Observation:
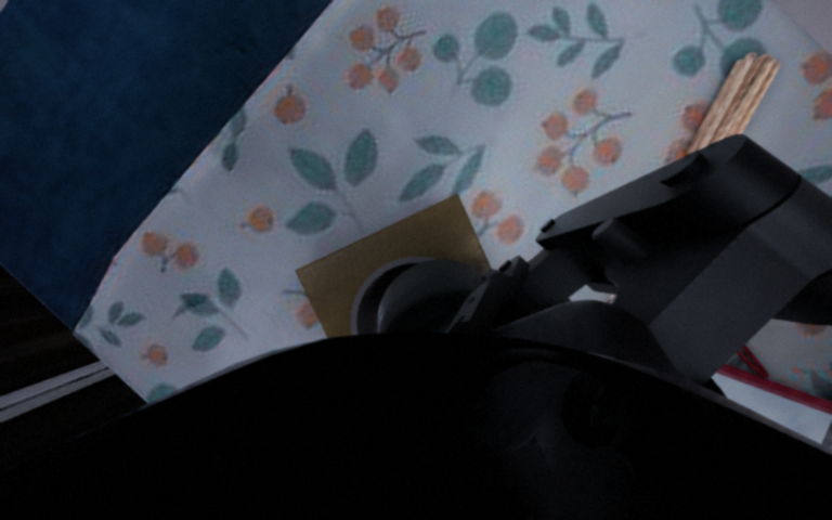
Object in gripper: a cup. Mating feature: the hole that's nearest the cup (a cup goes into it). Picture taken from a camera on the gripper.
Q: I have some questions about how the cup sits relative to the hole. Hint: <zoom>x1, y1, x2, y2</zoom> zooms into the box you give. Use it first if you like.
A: <zoom>290, 180, 630, 520</zoom>
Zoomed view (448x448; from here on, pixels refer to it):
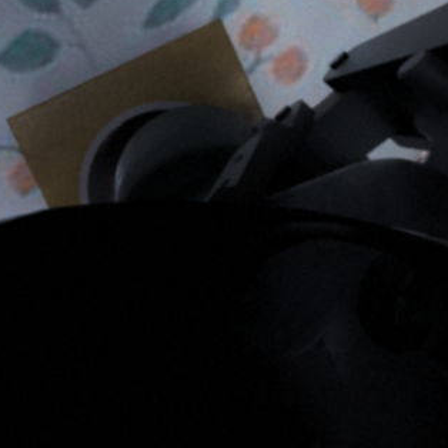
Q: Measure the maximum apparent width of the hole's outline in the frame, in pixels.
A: 163 px
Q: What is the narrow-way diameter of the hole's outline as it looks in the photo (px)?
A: 158 px
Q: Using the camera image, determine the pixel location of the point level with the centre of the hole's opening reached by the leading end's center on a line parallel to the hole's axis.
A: [198, 183]
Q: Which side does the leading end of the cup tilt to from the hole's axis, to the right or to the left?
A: left
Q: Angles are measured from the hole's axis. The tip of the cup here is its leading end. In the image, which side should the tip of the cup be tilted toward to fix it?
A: Right
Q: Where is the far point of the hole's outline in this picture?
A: [166, 268]
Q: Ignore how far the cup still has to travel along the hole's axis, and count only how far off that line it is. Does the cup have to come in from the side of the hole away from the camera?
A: No
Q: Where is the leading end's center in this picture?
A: [198, 187]
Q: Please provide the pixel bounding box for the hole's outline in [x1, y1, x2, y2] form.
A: [87, 109, 249, 268]
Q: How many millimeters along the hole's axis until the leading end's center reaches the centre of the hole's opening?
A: 5.3 mm
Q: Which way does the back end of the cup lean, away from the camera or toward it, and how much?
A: Away from the camera, 4 degrees.
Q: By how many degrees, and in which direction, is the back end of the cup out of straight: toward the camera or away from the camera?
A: 4°, away from the camera
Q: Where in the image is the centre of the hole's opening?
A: [167, 190]
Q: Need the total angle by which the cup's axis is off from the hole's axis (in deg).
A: 6°
